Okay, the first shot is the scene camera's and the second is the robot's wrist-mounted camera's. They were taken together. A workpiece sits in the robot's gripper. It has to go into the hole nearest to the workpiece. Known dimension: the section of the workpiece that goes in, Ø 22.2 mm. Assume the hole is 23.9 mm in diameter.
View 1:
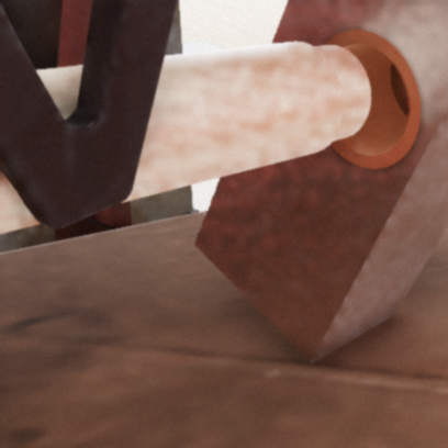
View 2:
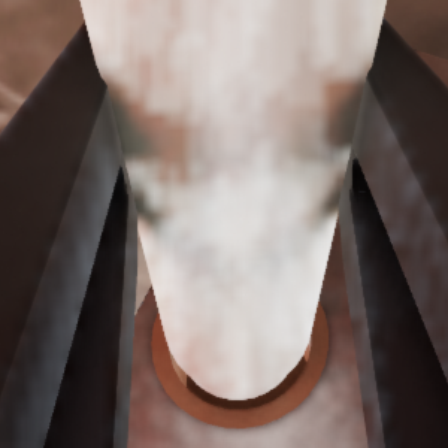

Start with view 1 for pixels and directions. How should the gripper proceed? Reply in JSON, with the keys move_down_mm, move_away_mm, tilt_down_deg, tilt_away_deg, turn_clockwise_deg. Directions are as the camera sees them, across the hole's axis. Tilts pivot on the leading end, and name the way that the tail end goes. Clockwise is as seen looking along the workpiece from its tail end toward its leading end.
{"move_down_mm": 3.3, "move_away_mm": 1.2, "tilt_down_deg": 4, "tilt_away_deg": -2, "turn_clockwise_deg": 0}
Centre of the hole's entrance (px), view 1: (363, 100)
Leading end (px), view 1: (338, 91)
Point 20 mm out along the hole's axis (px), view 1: (301, 119)
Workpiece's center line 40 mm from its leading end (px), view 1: (183, 120)
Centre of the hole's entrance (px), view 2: (239, 337)
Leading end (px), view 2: (238, 340)
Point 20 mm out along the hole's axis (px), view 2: (231, 289)
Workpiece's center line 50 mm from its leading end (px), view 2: (236, 200)
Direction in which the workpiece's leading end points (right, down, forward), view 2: [-0.03, 0.55, 0.84]
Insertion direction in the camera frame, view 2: [0.04, 0.58, 0.81]
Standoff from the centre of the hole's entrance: 8 mm
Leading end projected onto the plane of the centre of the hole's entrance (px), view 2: (241, 357)
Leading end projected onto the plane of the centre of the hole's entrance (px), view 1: (363, 84)
